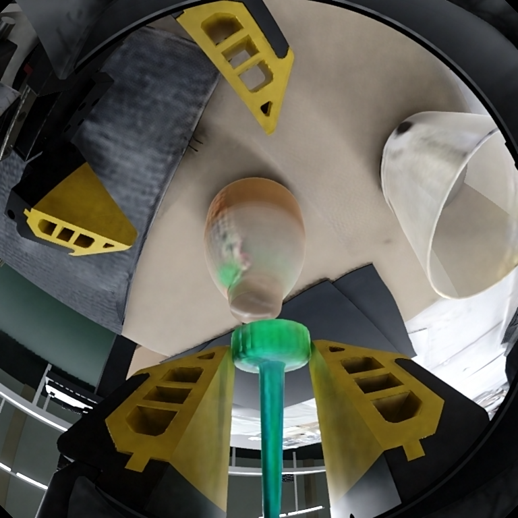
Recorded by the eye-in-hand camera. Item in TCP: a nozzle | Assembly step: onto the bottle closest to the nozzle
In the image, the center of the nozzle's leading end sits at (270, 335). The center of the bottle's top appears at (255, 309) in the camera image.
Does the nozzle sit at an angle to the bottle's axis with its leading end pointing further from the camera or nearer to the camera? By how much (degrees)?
nearer, 10°

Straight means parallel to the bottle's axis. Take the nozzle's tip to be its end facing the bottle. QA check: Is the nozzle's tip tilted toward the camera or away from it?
The tip is tilted 10° toward the camera.

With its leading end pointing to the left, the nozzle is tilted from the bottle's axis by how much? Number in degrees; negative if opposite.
1

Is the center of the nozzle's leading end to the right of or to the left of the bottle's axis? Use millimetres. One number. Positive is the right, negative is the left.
6.2

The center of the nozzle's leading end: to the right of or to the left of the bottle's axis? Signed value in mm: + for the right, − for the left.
6.2
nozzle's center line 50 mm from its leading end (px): (275, 459)
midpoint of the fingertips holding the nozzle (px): (271, 354)
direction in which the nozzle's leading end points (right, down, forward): [-0.02, -0.74, 0.67]
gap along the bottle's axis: 16.8 mm
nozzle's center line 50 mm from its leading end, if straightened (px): (275, 459)
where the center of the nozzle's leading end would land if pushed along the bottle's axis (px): (268, 305)
